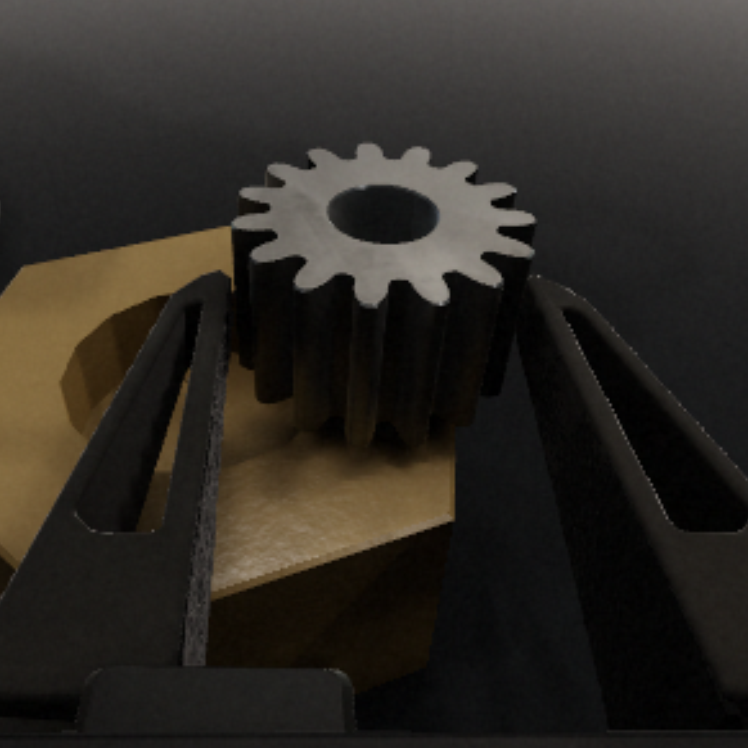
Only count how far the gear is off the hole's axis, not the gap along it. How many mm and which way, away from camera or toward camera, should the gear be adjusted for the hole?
2.4 mm away from the camera.
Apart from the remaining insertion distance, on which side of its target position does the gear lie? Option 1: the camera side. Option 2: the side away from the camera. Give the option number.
1
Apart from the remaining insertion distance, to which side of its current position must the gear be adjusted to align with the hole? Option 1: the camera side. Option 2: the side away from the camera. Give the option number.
2
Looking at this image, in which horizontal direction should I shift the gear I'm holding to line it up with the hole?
To the left.
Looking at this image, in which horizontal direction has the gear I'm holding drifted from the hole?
To the right.
